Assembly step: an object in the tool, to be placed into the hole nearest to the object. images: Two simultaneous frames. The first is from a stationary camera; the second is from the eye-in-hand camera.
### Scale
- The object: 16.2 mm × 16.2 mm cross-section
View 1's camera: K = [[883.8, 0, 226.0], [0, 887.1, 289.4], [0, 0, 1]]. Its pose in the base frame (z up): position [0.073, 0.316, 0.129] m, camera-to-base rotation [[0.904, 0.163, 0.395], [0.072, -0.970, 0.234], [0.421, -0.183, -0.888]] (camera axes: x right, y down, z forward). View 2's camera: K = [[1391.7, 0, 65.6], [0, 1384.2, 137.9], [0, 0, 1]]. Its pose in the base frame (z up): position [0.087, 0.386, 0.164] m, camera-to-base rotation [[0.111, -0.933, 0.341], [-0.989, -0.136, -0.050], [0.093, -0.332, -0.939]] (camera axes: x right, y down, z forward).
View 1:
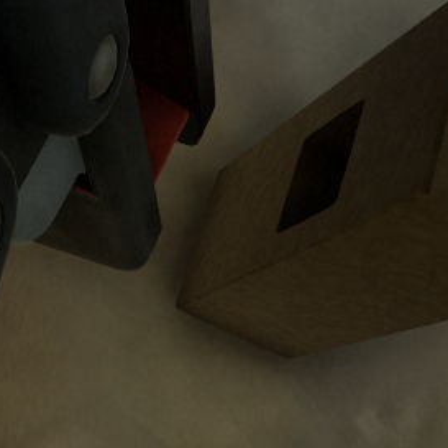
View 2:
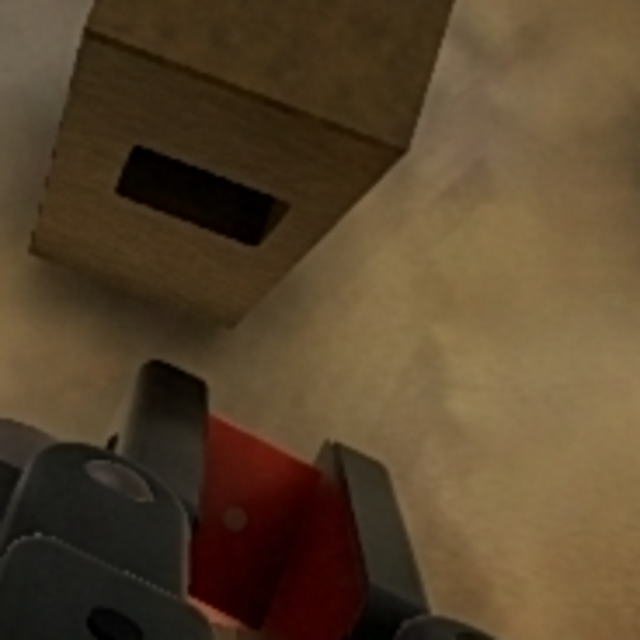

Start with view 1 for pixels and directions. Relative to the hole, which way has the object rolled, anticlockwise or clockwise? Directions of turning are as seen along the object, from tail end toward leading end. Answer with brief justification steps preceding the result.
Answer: Across its leading end, its midline runs from (124, 223) to (178, 117)
Matched to the hole, that would run from (127, 221) to (174, 120)
So it's rolled about 11° clockwise
Answer: clockwise

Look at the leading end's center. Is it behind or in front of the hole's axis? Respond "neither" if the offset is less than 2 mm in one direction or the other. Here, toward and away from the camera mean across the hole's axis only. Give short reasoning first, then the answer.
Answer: View 1: leading end at (151, 169), hole at (319, 168)
View 2: leading end at (235, 441), hole at (198, 198)
Let g be the gap along the axis, d the offset away from view 1's camera, and s the offset downward in view 1
s ≈ 10.6 mm
In view 1 it looks 19.1 mm out along the axis: 0.93 g + 0.36 d - 0.02 s = 19.1
In view 2 it looks 11.6 mm across the axis (right is positive): -0.53 d + 0.85 s = 11.6
Solving: g = 22.7 mm, d = -4.9 mm
Answer: in front

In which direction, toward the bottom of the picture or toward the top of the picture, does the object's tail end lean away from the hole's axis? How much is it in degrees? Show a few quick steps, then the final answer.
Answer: Leading end at (151, 169)
10 mm back along its center line: (83, 130)
If it were straight, that would be at (81, 135)
The difference has a component of 4.7 px toward the top of the picture
At about 7.92 px/mm, that's 4.7 / 7.92 = 0.6 mm
Its tail end leans asin(0.6 / 10) = 3° that way, so its leading end points toward the bottom of the picture
Answer: up, 3°
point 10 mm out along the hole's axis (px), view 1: (259, 136)
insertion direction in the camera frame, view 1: [0.86, 0.40, 0.33]
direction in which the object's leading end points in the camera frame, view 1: [0.84, 0.46, 0.30]
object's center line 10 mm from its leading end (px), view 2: (196, 535)
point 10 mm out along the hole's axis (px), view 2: (167, 284)
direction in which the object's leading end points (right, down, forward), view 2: [0.42, -0.85, 0.34]
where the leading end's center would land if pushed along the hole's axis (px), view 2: (301, 240)
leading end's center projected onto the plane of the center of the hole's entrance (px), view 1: (295, 241)
